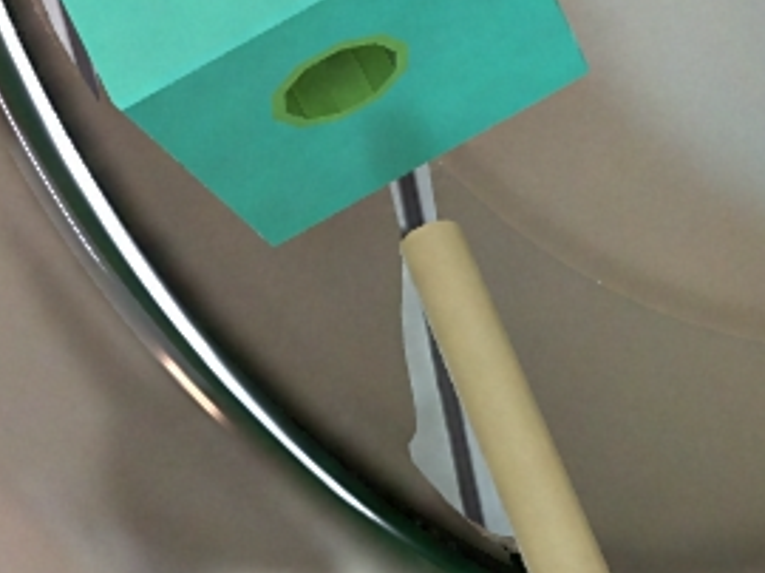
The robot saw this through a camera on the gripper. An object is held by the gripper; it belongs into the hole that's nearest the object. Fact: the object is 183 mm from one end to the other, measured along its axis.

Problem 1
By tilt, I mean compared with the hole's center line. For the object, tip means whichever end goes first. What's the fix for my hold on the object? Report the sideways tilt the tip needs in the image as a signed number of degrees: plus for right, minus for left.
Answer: -5°

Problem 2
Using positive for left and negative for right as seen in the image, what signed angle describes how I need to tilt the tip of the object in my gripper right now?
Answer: 5°

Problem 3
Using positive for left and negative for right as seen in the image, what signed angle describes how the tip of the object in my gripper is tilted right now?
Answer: -5°

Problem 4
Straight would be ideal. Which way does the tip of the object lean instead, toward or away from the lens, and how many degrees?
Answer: Away from the lens, 6°

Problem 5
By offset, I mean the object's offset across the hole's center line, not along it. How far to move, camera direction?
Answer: 2.8 mm toward the camera.

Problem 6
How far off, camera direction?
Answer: 2.8 mm too far from the camera.
